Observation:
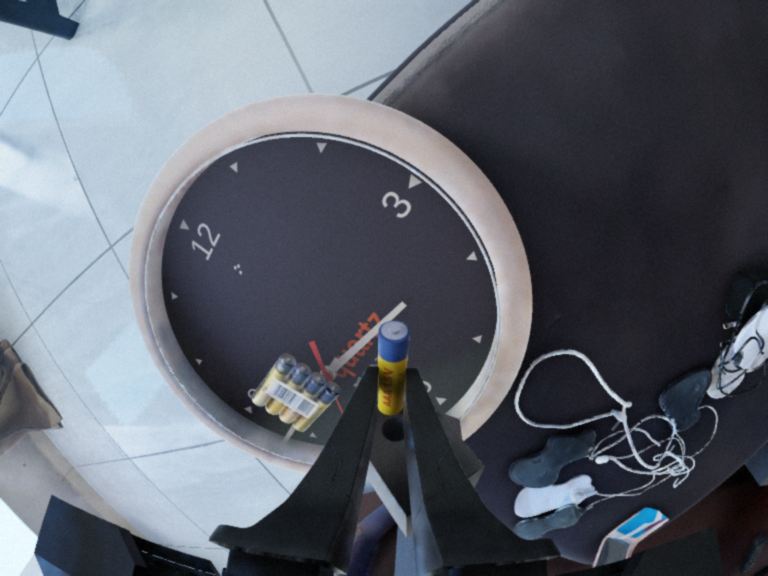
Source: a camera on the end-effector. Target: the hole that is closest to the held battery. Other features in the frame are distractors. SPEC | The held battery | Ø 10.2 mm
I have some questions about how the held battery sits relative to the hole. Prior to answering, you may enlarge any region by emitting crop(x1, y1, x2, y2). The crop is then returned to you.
crop(330, 320, 470, 460)
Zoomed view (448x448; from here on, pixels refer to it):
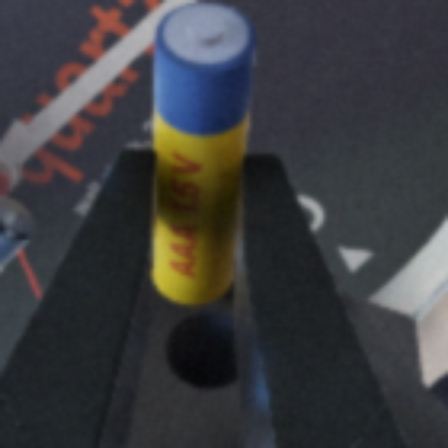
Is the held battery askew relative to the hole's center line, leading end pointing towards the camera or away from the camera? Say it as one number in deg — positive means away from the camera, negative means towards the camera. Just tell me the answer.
-4
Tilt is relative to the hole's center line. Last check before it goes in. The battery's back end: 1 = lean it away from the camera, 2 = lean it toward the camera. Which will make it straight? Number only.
2
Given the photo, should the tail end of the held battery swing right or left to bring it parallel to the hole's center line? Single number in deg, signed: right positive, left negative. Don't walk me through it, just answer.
-4
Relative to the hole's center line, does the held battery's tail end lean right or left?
right
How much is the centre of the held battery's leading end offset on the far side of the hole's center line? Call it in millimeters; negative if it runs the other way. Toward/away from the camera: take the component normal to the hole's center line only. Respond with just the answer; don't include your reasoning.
10
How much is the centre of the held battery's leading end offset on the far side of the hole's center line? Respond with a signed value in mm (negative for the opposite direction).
10
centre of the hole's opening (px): x=210, y=349
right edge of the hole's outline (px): x=254, y=345
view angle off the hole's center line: 27°
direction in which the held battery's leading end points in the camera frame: [-0.02, 0.79, 0.61]
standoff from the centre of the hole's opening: 3 mm
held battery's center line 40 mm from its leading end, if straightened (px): x=176, y=74
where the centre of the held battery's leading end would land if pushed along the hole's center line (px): x=193, y=284
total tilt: 6°
